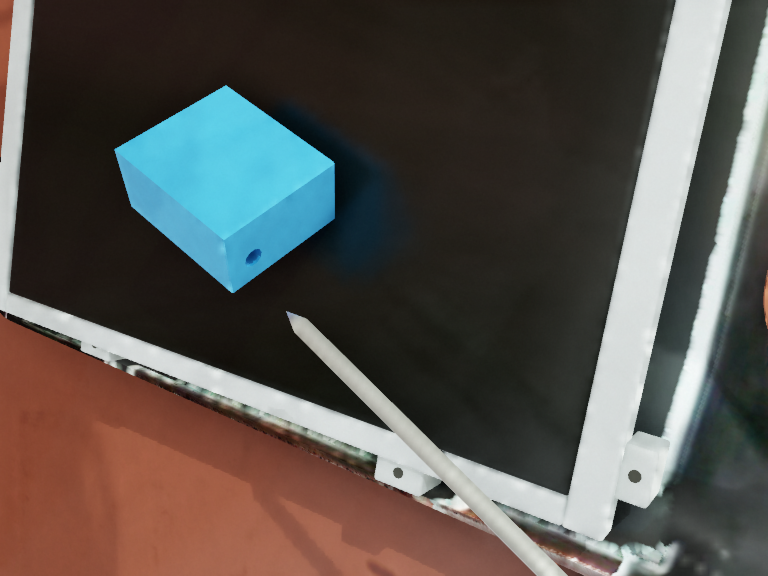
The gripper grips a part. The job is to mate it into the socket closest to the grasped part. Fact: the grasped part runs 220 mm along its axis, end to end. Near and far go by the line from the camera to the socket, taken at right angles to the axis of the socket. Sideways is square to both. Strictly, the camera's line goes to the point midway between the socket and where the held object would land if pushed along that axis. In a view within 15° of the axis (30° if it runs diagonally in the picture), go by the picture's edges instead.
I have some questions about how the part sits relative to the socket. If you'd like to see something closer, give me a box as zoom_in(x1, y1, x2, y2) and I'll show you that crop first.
zoom_in(160, 170, 400, 410)
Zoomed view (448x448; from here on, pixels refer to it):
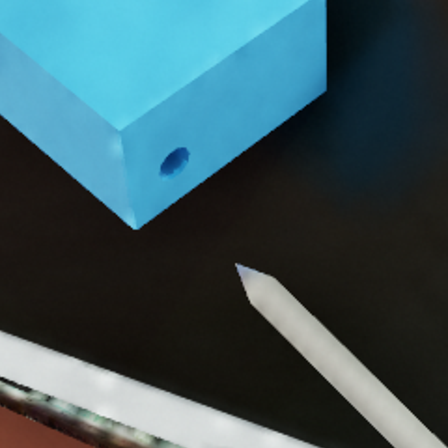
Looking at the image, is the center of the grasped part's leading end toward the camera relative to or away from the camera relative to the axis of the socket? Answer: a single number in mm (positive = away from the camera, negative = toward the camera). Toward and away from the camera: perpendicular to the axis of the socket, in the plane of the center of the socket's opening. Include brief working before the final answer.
Leading end at [235, 263], socket at [174, 163]
Gap along the axis ≈ 20.4 mm
Pushed straight in, it lands at [137, 180]
Its miss has a component of 17.2 px toward the camera
Scale that way ≈ 3.68 px/mm
Offset = 17.2 / 3.68 = 4.7 mm
So: -4.7
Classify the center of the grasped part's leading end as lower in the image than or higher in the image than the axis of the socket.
Lower
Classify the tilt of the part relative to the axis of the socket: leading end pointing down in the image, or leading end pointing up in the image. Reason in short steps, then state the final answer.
Leading end at [235, 263]
30 mm back along its center line: [382, 410]
If it were straight, that would be at [392, 395]
The difference has a component of 17.5 px down in the image
At about 7.74 px/mm, that's 17.5 / 7.74 = 2.3 mm
Its rear end leans asin(2.3 / 30) = 4° that way, so its leading end points up in the image
So: Up
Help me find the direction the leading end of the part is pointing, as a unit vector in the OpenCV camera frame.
[-0.69, -0.63, 0.37]
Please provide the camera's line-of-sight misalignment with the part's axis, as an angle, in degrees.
64°
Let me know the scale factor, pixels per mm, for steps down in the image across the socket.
6.9
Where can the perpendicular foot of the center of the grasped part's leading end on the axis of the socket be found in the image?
[271, 243]
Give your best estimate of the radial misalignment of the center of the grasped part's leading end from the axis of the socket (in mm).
7.1 mm
